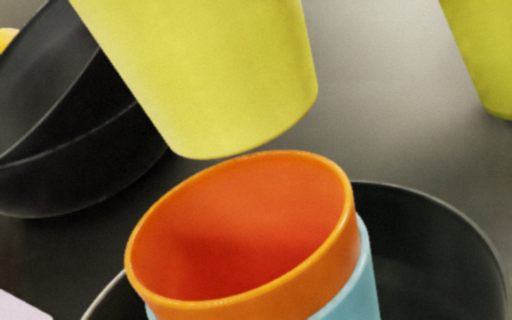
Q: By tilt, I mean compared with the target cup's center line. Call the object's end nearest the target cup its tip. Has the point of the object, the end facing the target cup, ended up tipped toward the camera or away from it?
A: Toward the camera
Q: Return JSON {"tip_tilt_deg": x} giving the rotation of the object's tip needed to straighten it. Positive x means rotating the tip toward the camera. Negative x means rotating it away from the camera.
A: {"tip_tilt_deg": -2}
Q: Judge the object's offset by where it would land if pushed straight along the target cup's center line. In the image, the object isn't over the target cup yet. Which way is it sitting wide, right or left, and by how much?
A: Right, 15.7 mm
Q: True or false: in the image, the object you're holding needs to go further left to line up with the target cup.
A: True
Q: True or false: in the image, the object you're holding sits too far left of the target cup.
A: False
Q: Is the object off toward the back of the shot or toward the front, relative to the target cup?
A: Toward the back
